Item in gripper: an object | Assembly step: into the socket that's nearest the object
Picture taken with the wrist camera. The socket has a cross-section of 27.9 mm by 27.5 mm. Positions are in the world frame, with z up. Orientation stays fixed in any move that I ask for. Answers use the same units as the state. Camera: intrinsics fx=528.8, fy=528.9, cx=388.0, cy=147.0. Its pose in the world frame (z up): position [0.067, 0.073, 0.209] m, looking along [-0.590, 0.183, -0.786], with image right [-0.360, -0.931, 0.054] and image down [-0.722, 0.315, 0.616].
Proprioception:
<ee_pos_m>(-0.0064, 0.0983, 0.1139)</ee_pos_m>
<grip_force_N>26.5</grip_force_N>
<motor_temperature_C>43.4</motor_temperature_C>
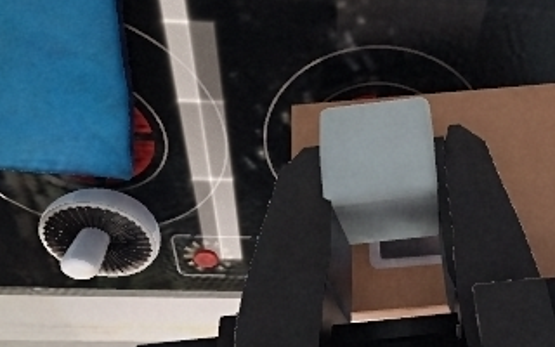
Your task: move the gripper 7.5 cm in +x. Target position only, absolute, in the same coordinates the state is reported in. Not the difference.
(0.0686, 0.0983, 0.1139)

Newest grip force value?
26.5 N
